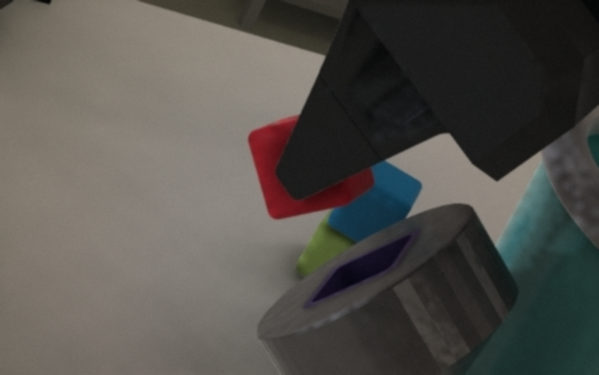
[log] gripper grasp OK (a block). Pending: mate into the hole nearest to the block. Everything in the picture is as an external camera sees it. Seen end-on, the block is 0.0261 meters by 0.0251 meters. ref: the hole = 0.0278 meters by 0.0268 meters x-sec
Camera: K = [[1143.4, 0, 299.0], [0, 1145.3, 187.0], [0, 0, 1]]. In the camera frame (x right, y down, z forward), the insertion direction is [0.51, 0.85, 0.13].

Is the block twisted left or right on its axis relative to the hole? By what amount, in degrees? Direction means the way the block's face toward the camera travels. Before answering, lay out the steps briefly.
Across its leading end, its midline runs from [285, 213] to [364, 196]
Matched to the hole, that would run from [286, 212] to [363, 196]
So it's rolled about 1° right
So: right, 1 degree

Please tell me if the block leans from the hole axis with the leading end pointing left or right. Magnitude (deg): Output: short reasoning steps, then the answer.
Leading end at [324, 204]
10 mm back along its center line: [315, 171]
If it were straight, that would be at [306, 175]
The difference has a component of 9.1 px right
At about 3.47 px/mm, that's 9.1 / 3.47 = 2.6 mm
Its back end leans asin(2.6 / 10) = 15° that way, so its leading end points left
So: left, 15 degrees

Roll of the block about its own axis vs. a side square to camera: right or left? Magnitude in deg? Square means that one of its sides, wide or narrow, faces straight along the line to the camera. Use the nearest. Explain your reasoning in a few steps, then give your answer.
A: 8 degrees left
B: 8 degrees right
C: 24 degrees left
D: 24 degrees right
Across its leading end, its midline runs from [285, 213] to [364, 196]
Square to the camera, that would run from [282, 216] to [366, 193]
So it's rolled about 24° left
So: C

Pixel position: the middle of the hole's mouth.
[362, 268]

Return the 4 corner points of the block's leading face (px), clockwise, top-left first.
[269, 223], [301, 204], [377, 187], [349, 205]

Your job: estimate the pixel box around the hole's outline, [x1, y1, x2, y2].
[309, 232, 414, 304]

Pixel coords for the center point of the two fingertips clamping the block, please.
[306, 171]

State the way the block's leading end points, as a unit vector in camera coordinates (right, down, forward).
[0.27, 0.96, 0.11]

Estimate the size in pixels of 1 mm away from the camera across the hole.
0.7

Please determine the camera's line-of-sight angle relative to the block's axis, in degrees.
82 degrees

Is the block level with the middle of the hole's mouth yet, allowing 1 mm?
no

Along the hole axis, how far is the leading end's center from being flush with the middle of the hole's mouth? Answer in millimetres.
21.6 mm

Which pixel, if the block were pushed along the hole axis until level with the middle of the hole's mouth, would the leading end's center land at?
[361, 268]
